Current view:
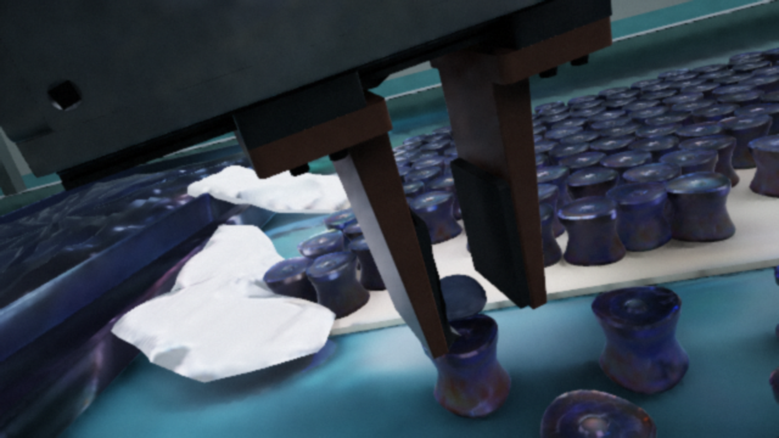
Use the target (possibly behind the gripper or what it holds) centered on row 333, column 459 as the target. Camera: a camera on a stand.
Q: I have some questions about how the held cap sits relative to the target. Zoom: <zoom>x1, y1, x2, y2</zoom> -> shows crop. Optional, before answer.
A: <zoom>390, 220, 560, 390</zoom>
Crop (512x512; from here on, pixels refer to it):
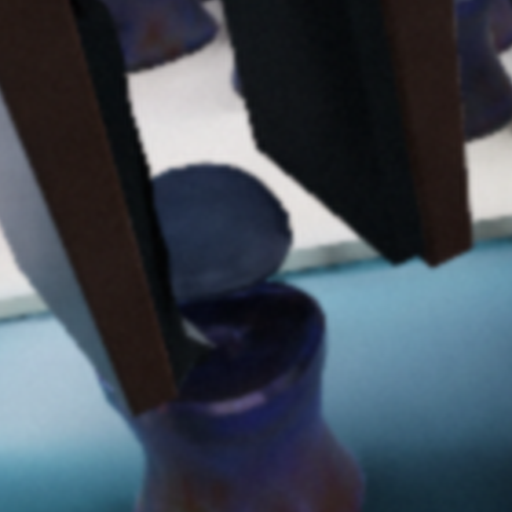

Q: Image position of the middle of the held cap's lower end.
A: [191, 237]

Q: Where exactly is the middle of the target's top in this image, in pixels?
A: [209, 340]

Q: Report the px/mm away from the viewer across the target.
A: 5.3

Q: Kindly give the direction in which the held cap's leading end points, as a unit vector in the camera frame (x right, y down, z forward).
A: [0.22, 0.84, 0.50]

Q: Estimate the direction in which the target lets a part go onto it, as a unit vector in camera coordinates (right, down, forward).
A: [0.25, 0.92, 0.30]

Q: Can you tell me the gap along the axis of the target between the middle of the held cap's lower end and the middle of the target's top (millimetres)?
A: 10

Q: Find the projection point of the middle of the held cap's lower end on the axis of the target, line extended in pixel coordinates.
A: [187, 252]

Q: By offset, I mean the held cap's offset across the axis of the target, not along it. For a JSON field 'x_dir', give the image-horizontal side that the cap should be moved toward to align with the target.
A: left

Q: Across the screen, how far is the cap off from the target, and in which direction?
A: 1 mm to the right

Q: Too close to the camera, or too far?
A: Too far.

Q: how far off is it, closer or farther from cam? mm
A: farther, 3 mm

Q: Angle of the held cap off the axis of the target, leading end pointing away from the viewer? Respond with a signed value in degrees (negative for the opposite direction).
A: +12

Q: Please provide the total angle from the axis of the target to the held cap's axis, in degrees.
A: 12
